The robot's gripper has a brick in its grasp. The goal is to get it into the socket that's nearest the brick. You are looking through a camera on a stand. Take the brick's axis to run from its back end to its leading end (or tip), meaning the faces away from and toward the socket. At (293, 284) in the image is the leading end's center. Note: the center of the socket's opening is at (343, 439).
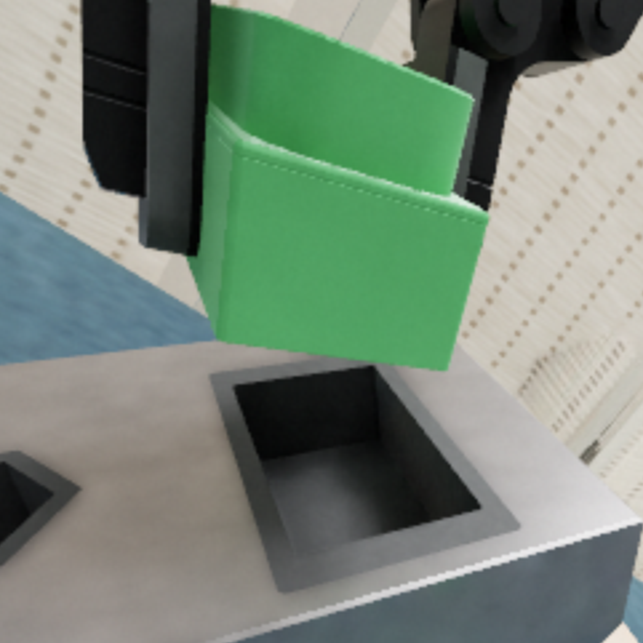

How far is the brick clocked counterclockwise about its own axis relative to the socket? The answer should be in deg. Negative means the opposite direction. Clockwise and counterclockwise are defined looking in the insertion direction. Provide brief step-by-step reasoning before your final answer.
Across its leading end, its midline runs from (188, 265) to (383, 301)
Matched to the socket, that would run from (188, 265) to (383, 301)
So it's rolled about 0°
Answer: 0

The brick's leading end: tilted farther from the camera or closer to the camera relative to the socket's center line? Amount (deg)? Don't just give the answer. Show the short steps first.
If it were straight, the brick would be seen about 72° from end-on
It's seen about 75° from end-on
Its back end leans 75 - 72 = 3° farther from the camera, so its leading end points closer to the camera
Answer: Closer, 3°

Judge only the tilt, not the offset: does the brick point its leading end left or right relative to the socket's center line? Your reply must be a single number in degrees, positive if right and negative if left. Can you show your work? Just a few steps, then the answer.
Leading end at (293, 284)
30 mm back along its center line: (321, 84)
If it were straight, that would be at (261, 72)
The difference has a component of 59.0 px right
At about 7.25 px/mm, that's 59.0 / 7.25 = 8.1 mm
Its back end leans asin(8.1 / 30) = 16° that way, so its leading end points left
Answer: -16

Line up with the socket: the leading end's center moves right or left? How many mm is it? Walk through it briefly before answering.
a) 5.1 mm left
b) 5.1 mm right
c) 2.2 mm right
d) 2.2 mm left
Leading end at (293, 284), socket at (343, 439)
Gap along the axis ≈ 31.5 mm
Pushed straight in, it lands at (317, 444)
Its miss has a component of 26.4 px left
Scale that way ≈ 5.18 px/mm
Offset = 26.4 / 5.18 = 5.1 mm
Answer: b

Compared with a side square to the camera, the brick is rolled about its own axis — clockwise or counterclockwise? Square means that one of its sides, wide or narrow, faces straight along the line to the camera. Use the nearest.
Counterclockwise
